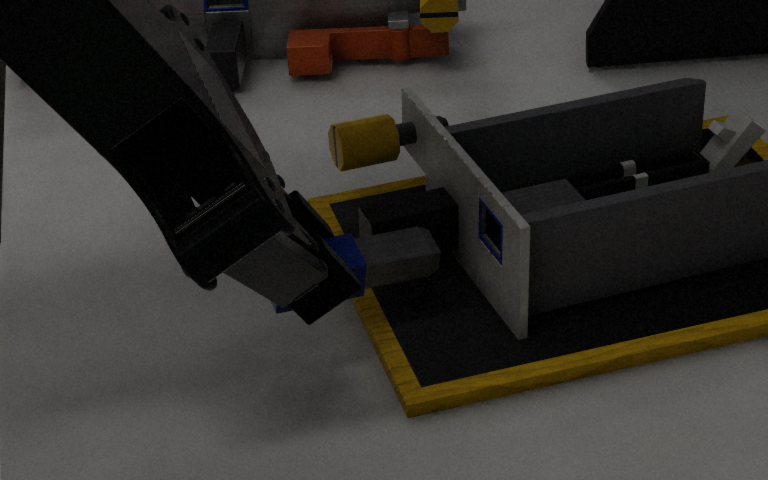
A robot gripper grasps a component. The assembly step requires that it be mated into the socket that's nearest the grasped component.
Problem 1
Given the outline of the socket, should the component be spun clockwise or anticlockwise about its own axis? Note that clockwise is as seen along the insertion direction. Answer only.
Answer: Anticlockwise
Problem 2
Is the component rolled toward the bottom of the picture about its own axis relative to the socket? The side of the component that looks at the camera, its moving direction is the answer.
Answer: Yes
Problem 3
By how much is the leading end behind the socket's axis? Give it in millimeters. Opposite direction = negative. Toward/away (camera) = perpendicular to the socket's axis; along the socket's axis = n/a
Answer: 1.1
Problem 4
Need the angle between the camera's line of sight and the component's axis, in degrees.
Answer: 71
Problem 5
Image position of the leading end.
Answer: (433, 249)
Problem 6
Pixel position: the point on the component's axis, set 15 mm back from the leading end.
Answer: (384, 258)
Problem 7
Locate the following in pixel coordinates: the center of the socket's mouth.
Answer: (489, 231)
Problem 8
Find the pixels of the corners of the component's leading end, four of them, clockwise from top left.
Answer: (427, 226), (442, 251), (439, 272), (425, 246)
